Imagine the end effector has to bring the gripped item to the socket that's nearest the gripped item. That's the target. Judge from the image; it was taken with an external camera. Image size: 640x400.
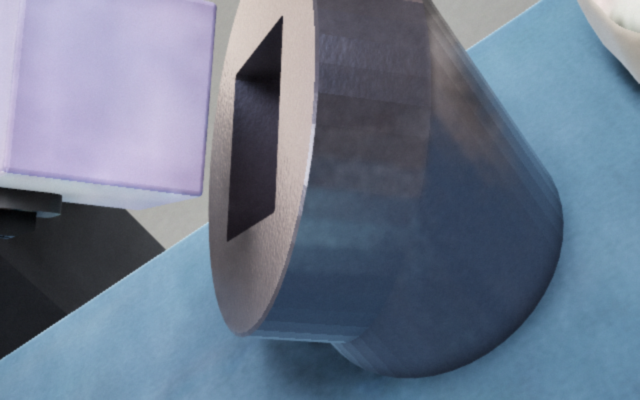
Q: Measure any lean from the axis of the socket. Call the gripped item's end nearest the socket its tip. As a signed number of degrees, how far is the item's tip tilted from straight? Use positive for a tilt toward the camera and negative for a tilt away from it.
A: -9°

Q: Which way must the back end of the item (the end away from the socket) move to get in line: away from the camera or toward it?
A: Away from the camera

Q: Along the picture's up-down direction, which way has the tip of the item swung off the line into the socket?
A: Downward

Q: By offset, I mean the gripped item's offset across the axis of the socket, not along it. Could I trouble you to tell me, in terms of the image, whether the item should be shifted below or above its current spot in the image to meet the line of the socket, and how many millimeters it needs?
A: Below, 3.6 mm

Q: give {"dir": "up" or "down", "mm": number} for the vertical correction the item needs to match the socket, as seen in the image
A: {"dir": "down", "mm": 3.6}

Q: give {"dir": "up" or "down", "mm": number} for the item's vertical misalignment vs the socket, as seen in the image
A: {"dir": "up", "mm": 3.6}

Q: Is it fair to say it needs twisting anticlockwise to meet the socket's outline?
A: Yes

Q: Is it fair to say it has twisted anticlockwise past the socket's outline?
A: No

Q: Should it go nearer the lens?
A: Yes

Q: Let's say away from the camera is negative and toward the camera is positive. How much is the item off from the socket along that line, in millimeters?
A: -4.3 mm

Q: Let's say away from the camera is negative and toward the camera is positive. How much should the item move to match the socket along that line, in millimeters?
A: +4.3 mm
